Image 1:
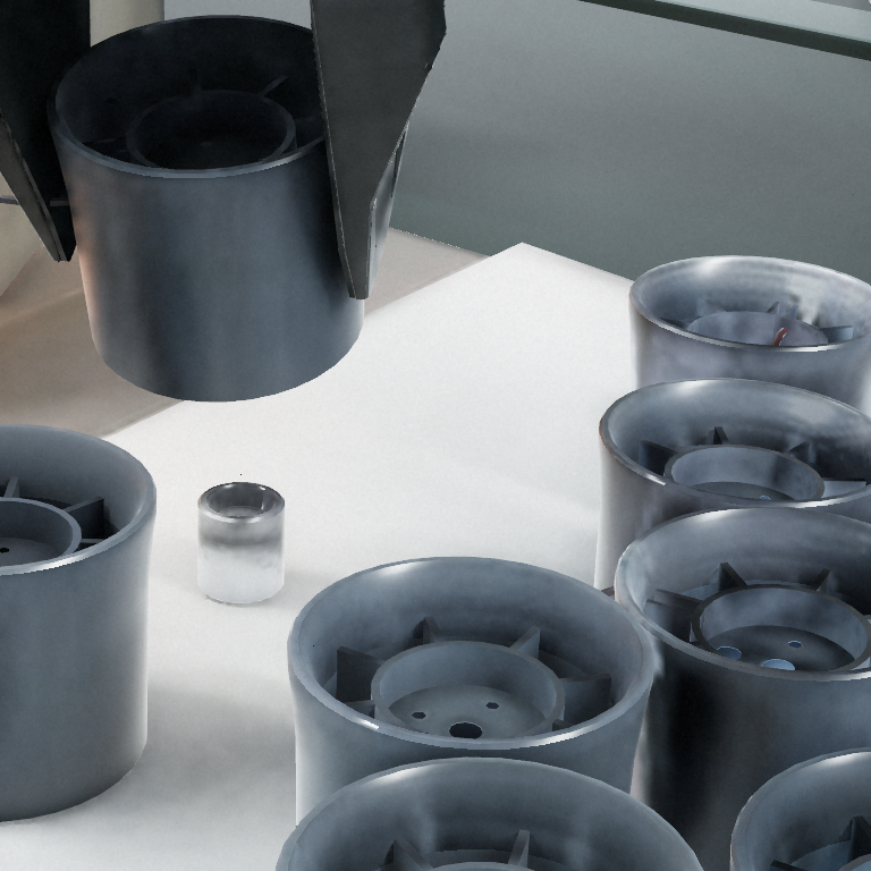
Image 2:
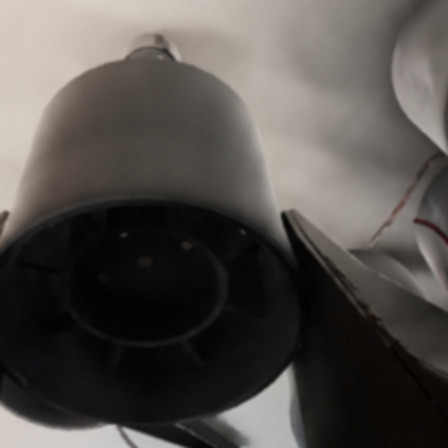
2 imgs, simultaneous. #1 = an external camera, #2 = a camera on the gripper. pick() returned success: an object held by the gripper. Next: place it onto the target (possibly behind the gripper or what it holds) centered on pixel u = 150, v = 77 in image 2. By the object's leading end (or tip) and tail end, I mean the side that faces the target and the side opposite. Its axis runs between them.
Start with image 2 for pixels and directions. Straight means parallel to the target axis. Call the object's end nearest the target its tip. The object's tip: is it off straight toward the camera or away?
Toward, by 14°.
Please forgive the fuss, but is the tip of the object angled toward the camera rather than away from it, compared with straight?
Yes
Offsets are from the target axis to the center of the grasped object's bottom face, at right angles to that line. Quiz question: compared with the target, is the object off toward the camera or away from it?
Away from it
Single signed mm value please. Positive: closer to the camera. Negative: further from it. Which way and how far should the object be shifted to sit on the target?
8.0
